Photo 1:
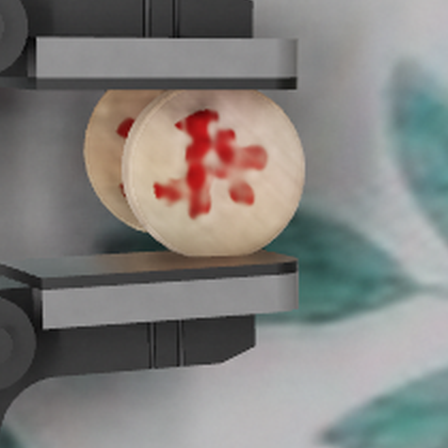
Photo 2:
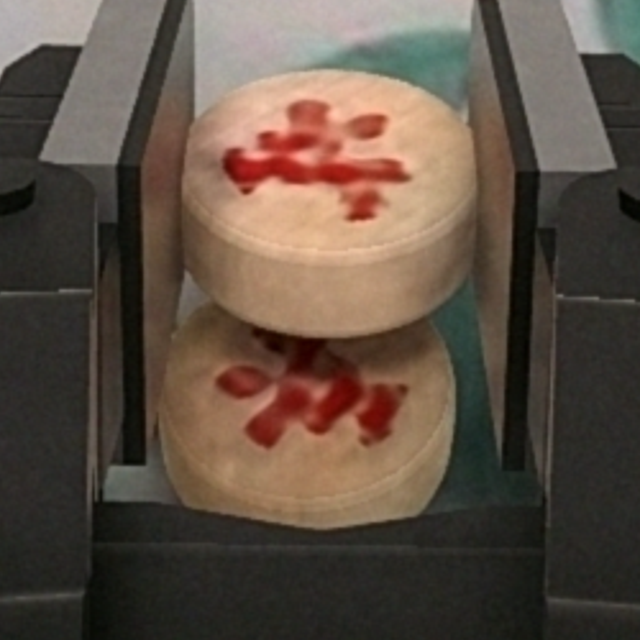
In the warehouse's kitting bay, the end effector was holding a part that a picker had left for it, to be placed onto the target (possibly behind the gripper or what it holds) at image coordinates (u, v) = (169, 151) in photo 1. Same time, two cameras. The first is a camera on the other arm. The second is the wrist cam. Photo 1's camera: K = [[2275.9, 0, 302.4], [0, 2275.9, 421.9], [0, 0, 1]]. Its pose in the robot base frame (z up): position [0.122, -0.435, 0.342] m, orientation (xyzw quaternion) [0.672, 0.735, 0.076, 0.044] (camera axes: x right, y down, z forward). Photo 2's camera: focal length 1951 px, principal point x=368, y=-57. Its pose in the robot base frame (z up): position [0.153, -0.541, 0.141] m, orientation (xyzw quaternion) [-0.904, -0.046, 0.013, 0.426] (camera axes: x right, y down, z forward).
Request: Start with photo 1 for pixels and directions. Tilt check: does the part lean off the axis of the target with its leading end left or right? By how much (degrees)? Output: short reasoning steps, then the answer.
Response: Leading end at x=207, y=167
10 mm back along its center line: x=219, y=172
If it were straight, that would be at x=207, y=172
The difference has a component of 11.5 px right
At about 7.34 px/mm, that's 11.5 / 7.34 = 1.6 mm
Its tail end leans asin(1.6 / 10) = 9° that way, so its leading end points left
Answer: Left, 9°
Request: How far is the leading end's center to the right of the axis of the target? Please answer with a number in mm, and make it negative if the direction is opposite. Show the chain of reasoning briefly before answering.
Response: Leading end at x=207, y=167, target at x=169, y=151
Gap along the axis ≈ 9.6 mm
Pushed straight on, it lands at x=208, y=163
Its miss has a component of 38.6 px right
Scale that way ≈ 6.92 px/mm
Offset = 38.6 / 6.92 = 5.6 mm
Answer: 5.6
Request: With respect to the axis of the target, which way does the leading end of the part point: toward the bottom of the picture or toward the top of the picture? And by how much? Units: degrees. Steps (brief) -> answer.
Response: Leading end at x=207, y=167
10 mm back along its center line: x=219, y=172
If it were straight, that would be at x=207, y=172
The difference has a component of 0.3 px toward the bottom of the picture
At about 7.36 px/mm, that's 0.3 / 7.36 = 0.0 mm
Its tail end leans asin(0.0 / 10) = 0° that way
Answer: 0°
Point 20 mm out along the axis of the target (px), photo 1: x=166, y=159
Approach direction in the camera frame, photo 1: [-0.04, -0.17, 0.98]
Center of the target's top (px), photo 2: x=306, y=372
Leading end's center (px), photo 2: x=329, y=243
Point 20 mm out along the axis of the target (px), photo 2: x=305, y=207
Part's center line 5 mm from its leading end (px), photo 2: x=330, y=195
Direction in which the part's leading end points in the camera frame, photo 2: [-0.02, 0.86, 0.51]
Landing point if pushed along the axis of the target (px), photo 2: x=329, y=319
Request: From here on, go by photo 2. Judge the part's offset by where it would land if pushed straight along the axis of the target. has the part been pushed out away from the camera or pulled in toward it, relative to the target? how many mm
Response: pushed out away from the camera, 5.5 mm
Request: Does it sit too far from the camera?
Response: Yes.
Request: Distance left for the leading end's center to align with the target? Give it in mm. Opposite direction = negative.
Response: 1.9
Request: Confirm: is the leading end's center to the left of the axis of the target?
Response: No
